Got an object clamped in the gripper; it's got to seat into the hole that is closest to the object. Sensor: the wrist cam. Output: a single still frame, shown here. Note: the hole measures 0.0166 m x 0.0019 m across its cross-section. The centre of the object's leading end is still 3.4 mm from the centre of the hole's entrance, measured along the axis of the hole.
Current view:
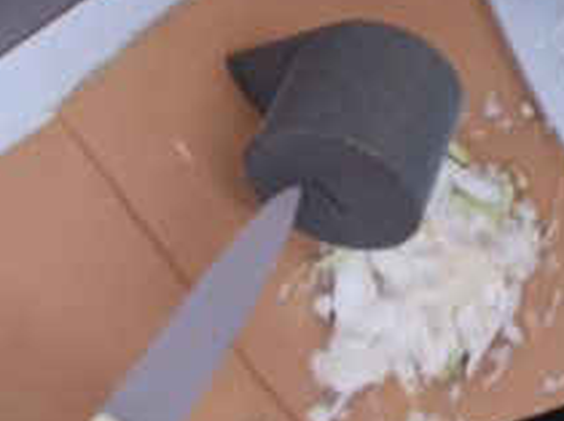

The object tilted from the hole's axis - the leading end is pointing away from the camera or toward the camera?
away

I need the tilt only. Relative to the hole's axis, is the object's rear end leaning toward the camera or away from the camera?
toward

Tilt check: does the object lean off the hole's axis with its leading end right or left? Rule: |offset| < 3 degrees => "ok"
right

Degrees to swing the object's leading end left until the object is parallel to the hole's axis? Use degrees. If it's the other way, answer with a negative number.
7

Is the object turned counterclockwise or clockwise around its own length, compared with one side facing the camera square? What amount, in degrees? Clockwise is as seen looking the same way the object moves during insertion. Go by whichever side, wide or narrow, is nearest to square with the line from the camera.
clockwise, 28 degrees

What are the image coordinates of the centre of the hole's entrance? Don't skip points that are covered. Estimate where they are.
[329, 195]

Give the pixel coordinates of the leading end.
[299, 187]

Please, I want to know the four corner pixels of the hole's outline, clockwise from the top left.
[312, 180], [316, 179], [346, 210], [341, 211]

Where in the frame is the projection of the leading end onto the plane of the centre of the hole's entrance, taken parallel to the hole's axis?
[302, 179]

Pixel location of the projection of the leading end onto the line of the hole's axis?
[325, 203]

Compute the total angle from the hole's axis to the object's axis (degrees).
9 degrees
